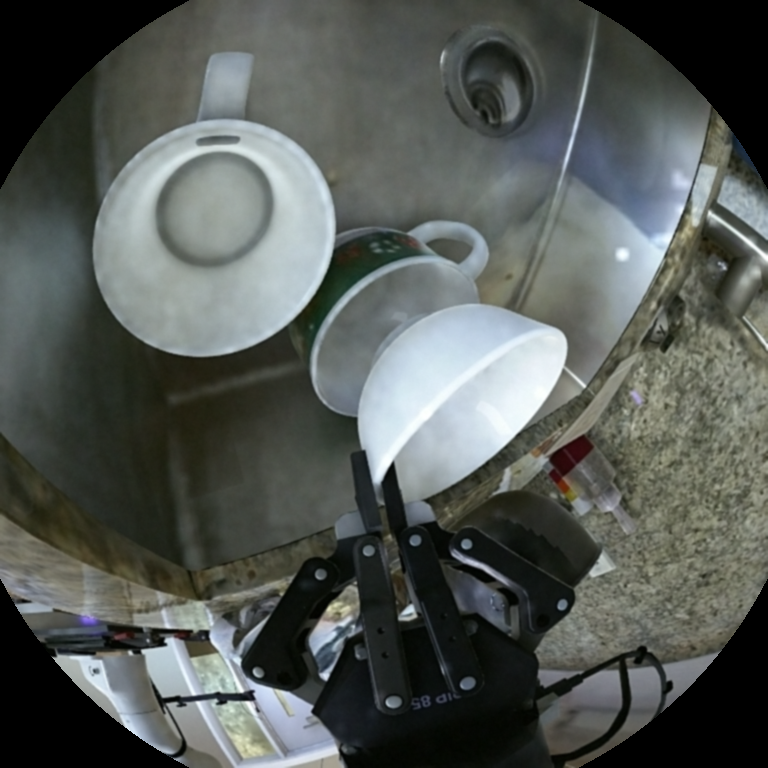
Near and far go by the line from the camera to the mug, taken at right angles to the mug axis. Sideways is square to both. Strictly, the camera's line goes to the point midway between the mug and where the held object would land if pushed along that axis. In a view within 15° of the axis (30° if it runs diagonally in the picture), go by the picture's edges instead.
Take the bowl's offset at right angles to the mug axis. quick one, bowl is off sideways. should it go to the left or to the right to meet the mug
to the left

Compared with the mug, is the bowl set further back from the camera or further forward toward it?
Further back

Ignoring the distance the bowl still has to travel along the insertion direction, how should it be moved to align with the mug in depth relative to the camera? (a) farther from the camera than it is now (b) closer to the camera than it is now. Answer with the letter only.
b
